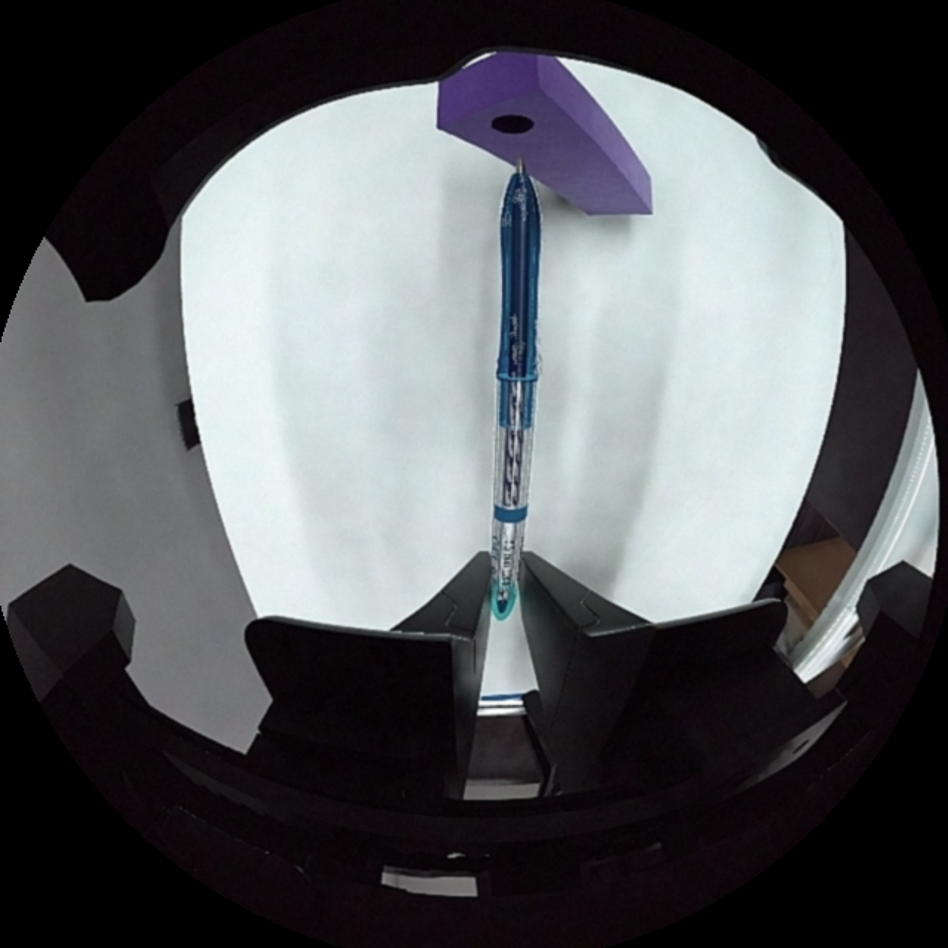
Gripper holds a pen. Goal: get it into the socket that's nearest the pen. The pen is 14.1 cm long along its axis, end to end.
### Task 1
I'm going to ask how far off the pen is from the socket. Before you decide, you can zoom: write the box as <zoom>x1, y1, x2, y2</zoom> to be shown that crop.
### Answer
<zoom>410, 80, 640, 310</zoom>
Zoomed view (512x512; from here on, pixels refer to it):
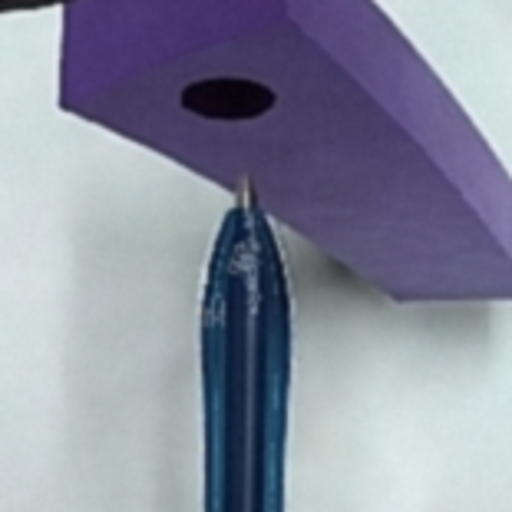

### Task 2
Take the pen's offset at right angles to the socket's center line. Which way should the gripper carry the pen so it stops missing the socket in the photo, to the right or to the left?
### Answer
It should carry it to the left.

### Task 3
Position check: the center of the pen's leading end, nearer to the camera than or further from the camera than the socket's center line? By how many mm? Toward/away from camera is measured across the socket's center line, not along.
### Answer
nearer, 4.5 mm
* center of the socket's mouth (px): (228, 100)
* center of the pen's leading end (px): (245, 171)
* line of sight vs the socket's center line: 56.7°
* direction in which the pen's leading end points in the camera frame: [0.00, -0.89, -0.45]
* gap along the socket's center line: 12.9 mm
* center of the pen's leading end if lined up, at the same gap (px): (230, 187)
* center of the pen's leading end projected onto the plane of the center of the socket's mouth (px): (243, 81)
